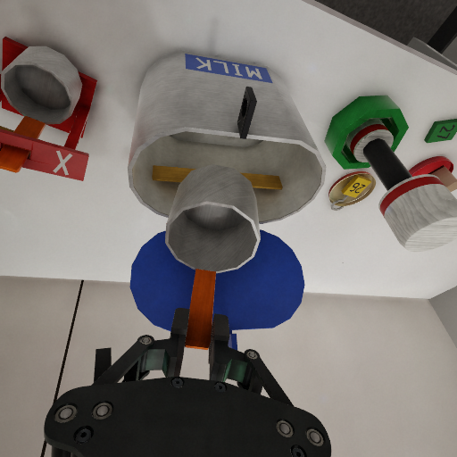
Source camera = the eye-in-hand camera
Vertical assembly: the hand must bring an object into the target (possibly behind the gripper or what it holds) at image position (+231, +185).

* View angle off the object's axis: 33°
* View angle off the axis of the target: 44°
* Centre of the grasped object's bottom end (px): (216, 200)
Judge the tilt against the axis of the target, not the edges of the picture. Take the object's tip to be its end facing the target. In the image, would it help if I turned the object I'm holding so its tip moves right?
No
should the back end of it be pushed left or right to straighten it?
right
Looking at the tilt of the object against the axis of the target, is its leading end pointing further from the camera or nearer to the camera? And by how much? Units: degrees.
14° further
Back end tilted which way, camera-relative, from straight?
Toward the camera.
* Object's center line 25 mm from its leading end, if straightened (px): (219, 226)
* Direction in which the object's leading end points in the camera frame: [0.02, -0.63, 0.78]
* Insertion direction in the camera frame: [-0.11, -0.79, 0.60]
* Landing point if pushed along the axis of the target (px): (215, 191)
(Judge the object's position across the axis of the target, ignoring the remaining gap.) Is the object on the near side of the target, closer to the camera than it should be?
No
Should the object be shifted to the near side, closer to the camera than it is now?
Yes
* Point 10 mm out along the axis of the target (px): (233, 194)
